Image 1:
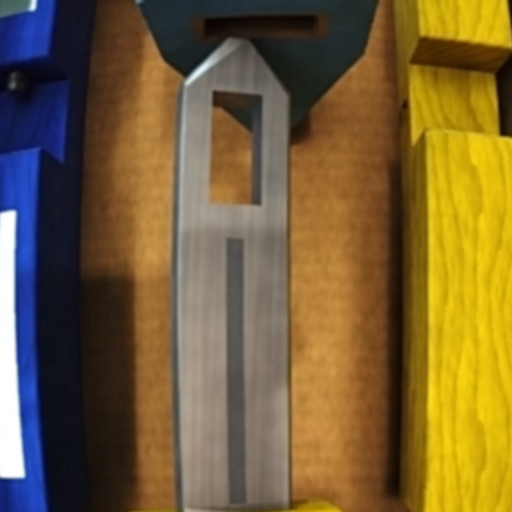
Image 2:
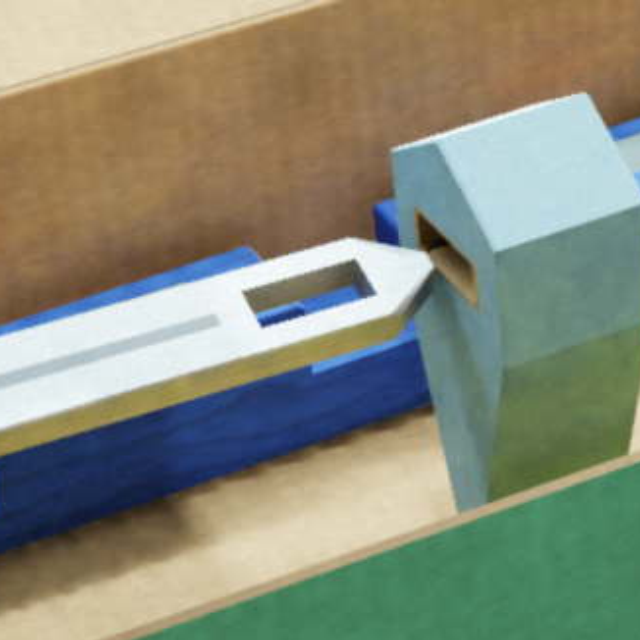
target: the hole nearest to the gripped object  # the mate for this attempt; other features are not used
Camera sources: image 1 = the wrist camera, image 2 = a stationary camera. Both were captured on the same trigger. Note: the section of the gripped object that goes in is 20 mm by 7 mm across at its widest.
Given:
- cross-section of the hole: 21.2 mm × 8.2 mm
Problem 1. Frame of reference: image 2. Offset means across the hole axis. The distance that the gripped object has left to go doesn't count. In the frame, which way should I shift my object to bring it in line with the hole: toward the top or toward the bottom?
top
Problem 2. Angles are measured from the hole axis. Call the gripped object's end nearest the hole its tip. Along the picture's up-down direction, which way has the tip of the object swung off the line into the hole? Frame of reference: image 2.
Downward
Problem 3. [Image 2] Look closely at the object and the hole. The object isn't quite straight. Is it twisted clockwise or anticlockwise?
clockwise
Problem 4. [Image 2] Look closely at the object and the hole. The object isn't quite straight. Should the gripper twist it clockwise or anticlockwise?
anticlockwise
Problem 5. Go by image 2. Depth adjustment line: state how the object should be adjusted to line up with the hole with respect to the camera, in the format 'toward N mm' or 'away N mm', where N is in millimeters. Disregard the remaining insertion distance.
toward 6.9 mm
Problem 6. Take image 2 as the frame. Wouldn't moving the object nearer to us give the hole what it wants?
Yes
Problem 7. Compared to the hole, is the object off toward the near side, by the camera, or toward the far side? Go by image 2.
Toward the far side, 6.9 mm.
